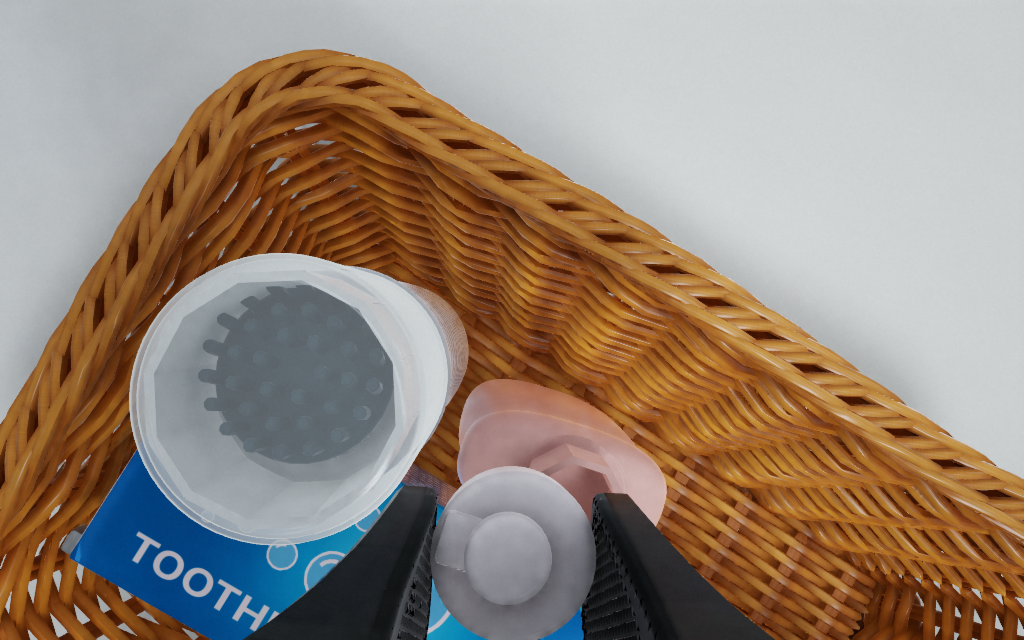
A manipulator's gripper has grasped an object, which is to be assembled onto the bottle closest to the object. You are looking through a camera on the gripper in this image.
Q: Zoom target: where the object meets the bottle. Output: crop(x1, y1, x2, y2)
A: crop(280, 240, 680, 640)
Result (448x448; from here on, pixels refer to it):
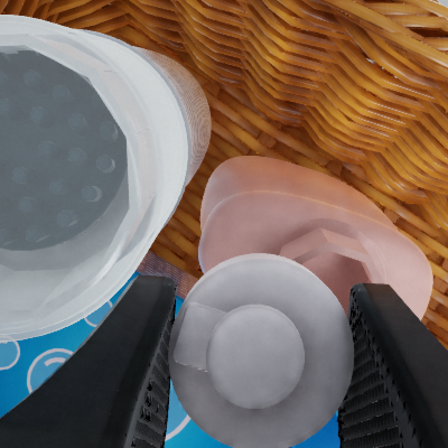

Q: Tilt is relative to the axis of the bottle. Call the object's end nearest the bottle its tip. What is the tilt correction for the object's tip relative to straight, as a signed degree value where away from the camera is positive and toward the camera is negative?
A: -8°

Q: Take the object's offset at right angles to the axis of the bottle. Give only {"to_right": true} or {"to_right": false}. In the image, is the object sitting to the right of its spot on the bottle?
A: {"to_right": false}

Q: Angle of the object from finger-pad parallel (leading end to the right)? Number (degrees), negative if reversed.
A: 1
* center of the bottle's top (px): x=332, y=301
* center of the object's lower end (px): x=259, y=337
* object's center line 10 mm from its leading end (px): x=260, y=349
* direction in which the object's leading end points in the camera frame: [-0.03, 0.14, 0.99]
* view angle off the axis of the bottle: 17°
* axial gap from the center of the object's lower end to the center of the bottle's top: 14 mm
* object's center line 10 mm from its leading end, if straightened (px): x=261, y=360
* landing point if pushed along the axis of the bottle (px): x=256, y=311
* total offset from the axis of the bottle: 13 mm
